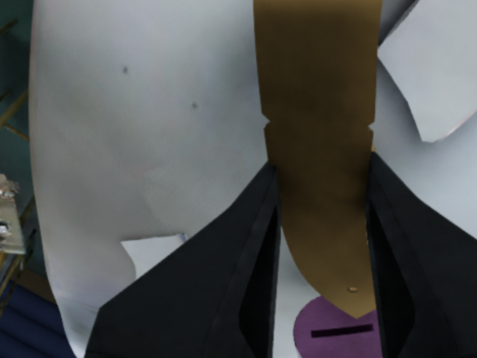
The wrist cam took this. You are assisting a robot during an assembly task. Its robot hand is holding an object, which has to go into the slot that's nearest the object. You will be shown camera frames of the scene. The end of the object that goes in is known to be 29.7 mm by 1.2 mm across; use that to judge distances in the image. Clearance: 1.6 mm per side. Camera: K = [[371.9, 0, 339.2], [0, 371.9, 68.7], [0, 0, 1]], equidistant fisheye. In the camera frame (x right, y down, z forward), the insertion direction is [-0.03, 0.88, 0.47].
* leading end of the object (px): [356, 317]
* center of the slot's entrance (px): [342, 331]
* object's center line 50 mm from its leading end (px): [362, 265]
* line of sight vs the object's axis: 25°
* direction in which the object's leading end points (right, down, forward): [-0.01, 0.89, 0.46]
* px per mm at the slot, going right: 1.9
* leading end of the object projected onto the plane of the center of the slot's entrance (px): [353, 333]
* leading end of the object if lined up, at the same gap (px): [344, 315]
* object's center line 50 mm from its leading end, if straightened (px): [364, 267]

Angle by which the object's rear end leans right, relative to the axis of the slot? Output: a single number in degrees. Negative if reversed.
-1

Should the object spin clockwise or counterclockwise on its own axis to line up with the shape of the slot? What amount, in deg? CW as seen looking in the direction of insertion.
counterclockwise, 12°

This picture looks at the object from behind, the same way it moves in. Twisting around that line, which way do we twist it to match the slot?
Counterclockwise.

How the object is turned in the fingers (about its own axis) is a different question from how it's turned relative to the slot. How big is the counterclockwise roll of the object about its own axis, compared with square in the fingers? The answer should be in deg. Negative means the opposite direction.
-6

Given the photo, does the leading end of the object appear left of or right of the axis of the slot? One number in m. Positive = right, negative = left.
0.006

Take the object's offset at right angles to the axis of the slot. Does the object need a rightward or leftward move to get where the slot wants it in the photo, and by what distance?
Leftward, 6 mm

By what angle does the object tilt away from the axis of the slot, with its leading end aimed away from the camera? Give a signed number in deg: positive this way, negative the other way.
-1

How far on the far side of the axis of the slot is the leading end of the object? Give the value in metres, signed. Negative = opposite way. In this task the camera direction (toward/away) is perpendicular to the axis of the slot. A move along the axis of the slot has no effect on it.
-0.001
